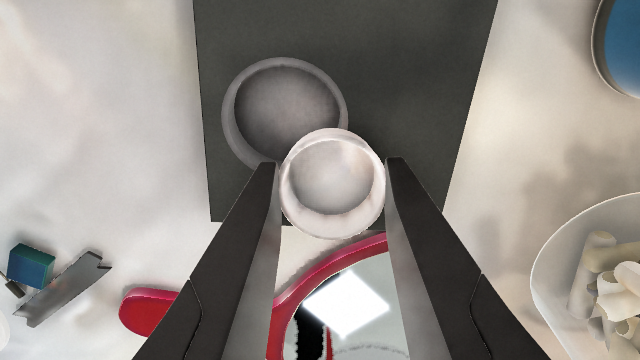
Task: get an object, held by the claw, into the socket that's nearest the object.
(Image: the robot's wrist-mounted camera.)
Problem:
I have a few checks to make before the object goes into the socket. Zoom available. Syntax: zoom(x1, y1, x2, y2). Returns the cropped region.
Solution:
zoom(150, 0, 490, 340)
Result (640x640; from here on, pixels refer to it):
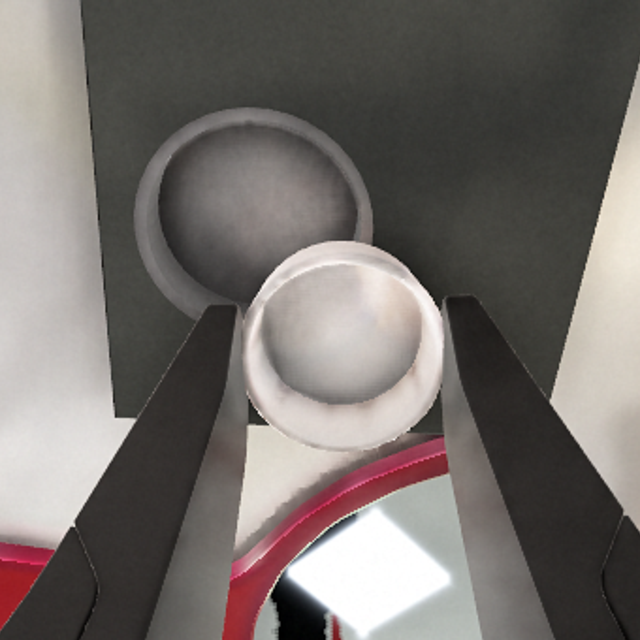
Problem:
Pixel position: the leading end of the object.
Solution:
(341, 327)
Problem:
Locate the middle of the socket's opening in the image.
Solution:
(254, 231)
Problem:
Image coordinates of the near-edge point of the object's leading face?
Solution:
(348, 239)
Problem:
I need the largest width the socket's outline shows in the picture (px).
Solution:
215 px
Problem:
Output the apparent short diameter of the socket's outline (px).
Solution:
203 px
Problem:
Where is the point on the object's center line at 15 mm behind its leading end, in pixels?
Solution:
(342, 359)
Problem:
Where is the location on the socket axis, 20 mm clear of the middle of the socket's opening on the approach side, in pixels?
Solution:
(242, 281)
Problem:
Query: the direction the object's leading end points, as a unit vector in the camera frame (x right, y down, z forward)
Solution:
[0.01, -0.30, 0.95]
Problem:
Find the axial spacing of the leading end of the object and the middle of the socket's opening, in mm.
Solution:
7 mm
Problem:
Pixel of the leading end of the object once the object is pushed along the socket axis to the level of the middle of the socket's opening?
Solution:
(339, 308)
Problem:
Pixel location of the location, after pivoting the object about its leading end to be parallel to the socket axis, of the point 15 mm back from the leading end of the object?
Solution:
(345, 377)
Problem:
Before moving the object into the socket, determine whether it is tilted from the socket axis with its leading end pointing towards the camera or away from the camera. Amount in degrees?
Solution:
Away, 10 deg
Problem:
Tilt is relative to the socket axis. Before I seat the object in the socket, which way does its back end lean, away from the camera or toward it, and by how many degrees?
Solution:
Toward the camera, by 10 degrees.
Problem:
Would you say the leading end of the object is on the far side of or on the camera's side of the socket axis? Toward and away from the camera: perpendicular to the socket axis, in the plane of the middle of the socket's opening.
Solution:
Far side
